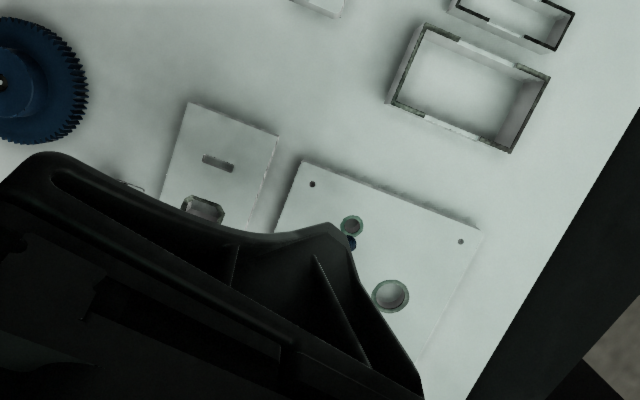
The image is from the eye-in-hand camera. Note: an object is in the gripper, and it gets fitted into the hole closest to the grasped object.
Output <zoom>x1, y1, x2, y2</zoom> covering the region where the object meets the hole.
<zoom>290, 170, 390, 270</zoom>
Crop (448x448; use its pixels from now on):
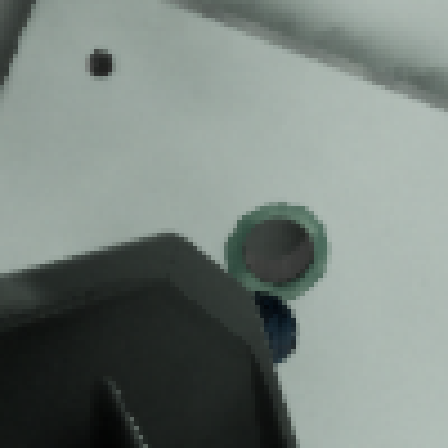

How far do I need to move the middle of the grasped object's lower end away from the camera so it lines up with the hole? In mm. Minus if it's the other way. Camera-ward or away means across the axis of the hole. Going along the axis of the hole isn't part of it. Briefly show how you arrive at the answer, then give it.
Leading end at (263, 329), hole at (278, 251)
Gap along the axis ≈ 32.3 mm
Pushed straight in, it lands at (245, 235)
Its miss has a component of 22.4 px nearer to the camera
Scale that way ≈ 7.62 px/mm
Offset = 22.4 / 7.62 = 2.9 mm
Answer: 2.9

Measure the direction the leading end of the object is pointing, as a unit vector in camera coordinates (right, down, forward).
[0.50, -0.02, 0.87]

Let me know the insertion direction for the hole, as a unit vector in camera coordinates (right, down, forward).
[0.01, -0.25, 0.97]

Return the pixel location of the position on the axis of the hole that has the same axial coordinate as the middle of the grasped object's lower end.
(301, 347)
